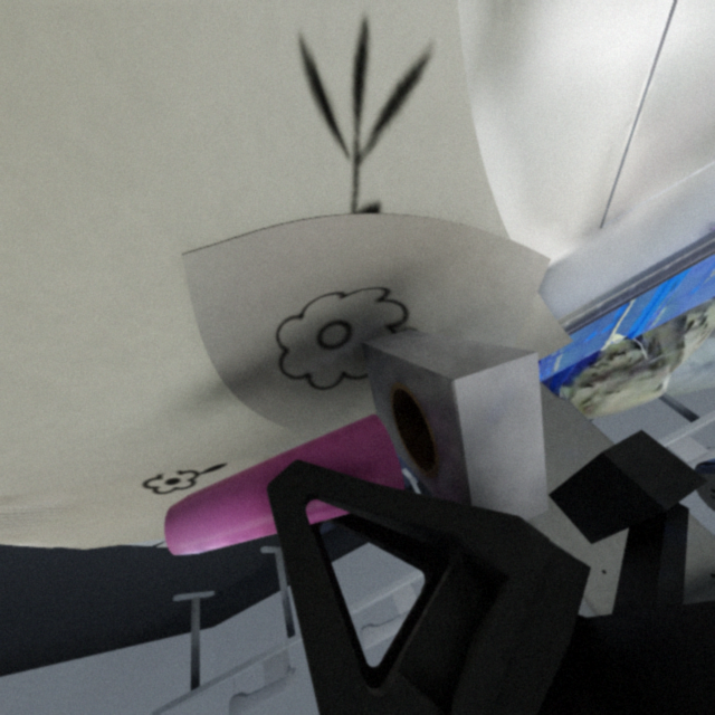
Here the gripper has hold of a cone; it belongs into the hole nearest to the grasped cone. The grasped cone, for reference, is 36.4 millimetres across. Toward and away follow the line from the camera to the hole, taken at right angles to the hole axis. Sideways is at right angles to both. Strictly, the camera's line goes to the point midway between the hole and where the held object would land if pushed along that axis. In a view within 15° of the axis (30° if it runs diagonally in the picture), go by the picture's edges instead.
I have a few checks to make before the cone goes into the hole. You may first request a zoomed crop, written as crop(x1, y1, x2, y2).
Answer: crop(80, 230, 480, 630)
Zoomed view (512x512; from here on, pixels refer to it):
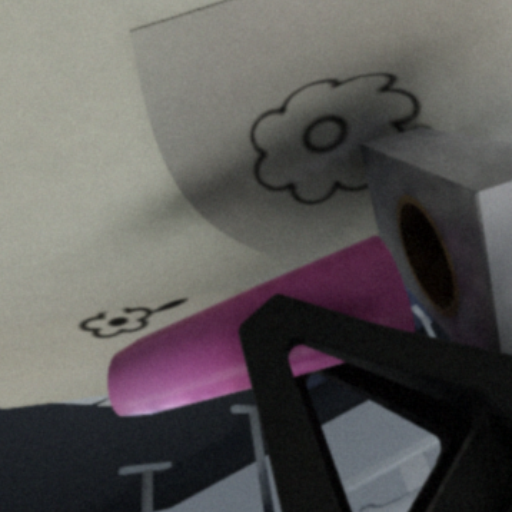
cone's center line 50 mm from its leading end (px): (242, 339)
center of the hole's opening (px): (423, 254)
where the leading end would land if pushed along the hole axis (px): (430, 272)
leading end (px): (390, 287)
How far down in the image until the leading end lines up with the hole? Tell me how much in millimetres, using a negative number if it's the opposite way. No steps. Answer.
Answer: -6.4
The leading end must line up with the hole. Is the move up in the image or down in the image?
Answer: up
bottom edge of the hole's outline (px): (445, 308)
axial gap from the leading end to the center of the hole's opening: 15.5 mm
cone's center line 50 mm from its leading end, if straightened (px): (243, 343)
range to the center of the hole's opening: 13.8 cm
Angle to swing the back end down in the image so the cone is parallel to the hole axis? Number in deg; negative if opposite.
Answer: 1
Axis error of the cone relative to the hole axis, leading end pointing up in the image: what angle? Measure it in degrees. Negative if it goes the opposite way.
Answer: -1
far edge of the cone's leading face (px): (380, 289)
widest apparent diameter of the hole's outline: 113 px
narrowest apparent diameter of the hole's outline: 36 px
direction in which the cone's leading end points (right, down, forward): [0.94, -0.25, 0.23]
